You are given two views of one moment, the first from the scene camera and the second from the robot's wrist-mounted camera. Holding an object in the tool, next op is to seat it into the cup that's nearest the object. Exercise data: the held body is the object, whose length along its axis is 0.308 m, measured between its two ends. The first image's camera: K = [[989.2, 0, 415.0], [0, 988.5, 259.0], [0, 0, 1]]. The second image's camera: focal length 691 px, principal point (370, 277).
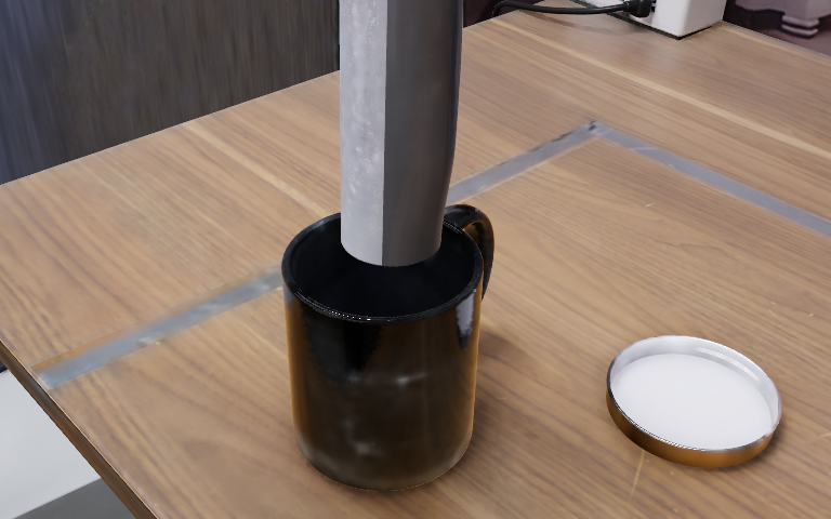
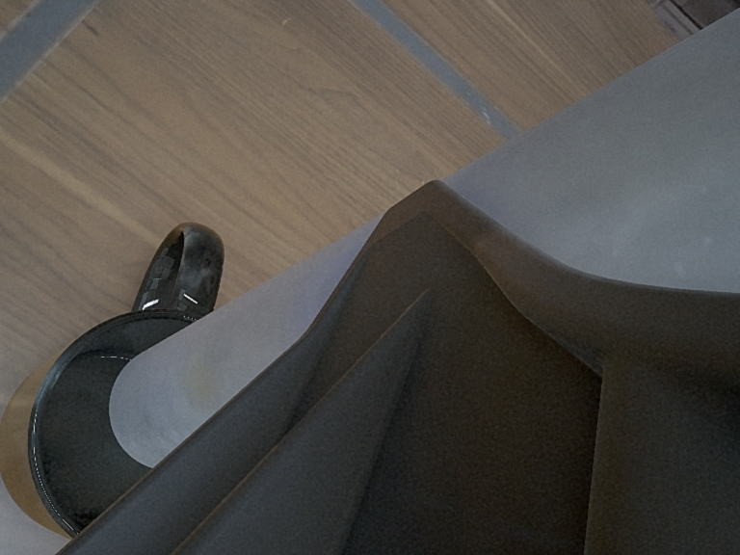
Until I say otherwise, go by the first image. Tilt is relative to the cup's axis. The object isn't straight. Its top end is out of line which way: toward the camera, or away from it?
away

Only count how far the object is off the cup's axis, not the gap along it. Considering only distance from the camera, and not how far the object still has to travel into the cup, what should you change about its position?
Move it closer to the camera

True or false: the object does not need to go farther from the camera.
True

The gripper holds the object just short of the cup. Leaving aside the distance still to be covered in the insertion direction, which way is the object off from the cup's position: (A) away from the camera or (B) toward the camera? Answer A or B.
A

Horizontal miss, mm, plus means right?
4 mm
